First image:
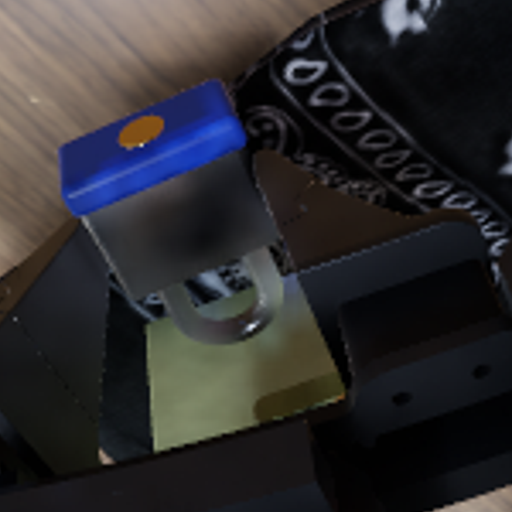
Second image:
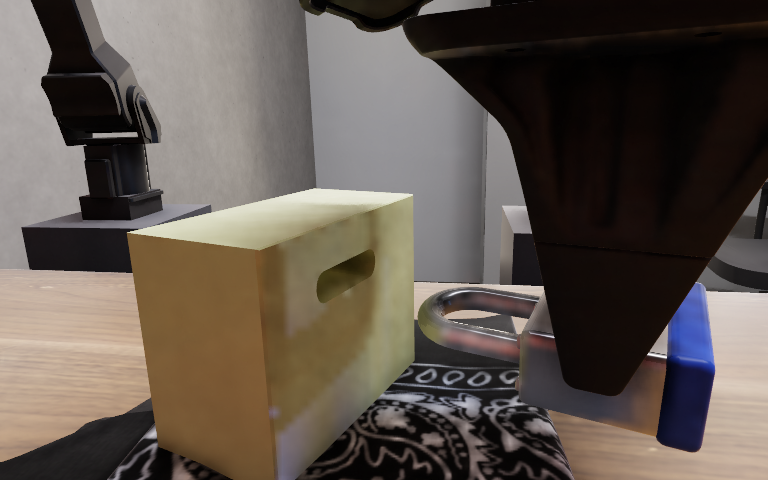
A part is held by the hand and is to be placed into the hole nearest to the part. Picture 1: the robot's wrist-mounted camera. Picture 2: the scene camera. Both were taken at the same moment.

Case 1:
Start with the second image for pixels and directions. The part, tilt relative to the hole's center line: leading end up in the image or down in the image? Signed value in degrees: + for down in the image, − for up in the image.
-1
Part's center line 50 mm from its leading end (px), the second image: [607, 341]
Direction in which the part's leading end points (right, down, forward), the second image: [-0.88, -0.11, 0.47]
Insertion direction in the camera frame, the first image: [0.37, 0.78, 0.50]

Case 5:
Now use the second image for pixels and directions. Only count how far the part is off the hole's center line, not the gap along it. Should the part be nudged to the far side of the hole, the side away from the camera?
No

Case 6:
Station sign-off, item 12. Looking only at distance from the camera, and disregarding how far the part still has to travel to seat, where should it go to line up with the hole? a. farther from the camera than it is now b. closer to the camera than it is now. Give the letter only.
b
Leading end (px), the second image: [421, 307]
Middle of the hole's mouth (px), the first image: [308, 393]

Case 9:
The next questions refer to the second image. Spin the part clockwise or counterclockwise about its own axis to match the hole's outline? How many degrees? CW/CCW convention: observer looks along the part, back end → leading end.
Clockwise, 6°

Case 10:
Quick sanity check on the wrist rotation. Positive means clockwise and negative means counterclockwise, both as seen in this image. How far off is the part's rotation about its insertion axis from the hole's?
-6°
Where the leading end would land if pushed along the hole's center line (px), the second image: [366, 298]

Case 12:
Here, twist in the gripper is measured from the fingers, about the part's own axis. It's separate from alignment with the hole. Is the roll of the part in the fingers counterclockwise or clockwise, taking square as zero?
Counterclockwise
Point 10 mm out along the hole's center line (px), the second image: [379, 278]
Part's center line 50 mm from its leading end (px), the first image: [175, 199]
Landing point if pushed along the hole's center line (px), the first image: [267, 376]
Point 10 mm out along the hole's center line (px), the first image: [297, 372]
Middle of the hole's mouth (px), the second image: [348, 274]
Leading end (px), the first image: [245, 336]
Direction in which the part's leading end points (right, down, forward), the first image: [0.35, 0.79, 0.49]
